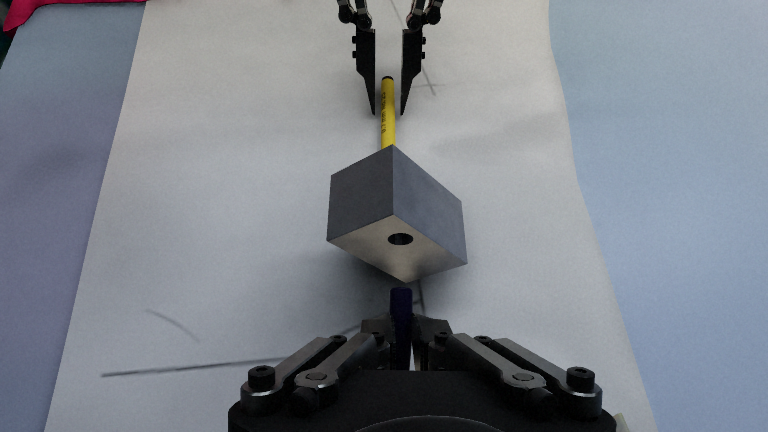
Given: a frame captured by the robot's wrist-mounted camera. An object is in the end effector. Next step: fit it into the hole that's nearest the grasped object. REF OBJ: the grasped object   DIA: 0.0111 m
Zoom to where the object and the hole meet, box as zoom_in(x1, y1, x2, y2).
zoom_in(310, 220, 520, 430)
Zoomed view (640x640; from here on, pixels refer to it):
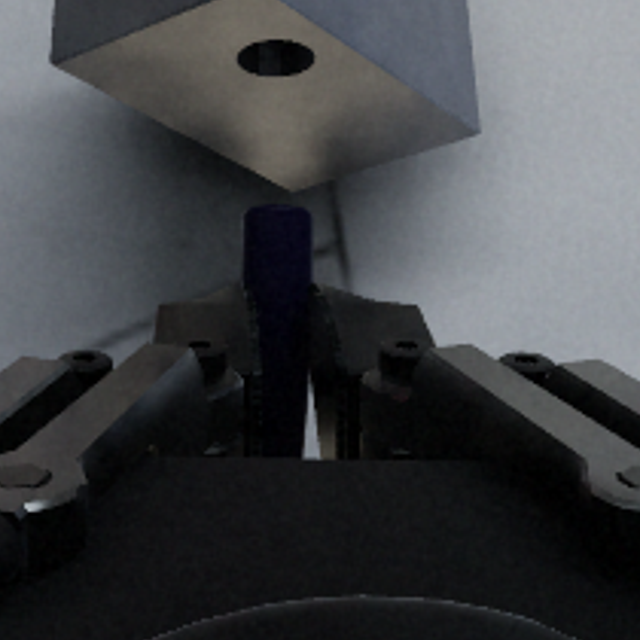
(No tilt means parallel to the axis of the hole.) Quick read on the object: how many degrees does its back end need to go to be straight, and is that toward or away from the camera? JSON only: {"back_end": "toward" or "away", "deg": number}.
{"back_end": "toward", "deg": 10}
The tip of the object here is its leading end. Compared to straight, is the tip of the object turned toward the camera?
Yes
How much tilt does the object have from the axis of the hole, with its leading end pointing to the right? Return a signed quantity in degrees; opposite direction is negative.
2
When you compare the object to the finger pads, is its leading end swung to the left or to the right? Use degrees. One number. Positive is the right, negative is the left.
1
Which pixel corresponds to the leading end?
(277, 211)
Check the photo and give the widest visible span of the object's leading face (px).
71
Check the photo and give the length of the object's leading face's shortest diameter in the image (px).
15
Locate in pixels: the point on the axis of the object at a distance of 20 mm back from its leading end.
(276, 342)
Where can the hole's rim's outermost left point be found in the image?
(236, 59)
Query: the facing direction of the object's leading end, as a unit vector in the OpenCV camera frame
[0.02, -0.93, 0.35]
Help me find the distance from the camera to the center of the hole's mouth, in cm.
24.0 cm
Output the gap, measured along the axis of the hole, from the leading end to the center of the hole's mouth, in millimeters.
27.1
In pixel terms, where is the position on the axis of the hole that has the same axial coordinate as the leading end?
(279, 211)
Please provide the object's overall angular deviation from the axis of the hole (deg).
11
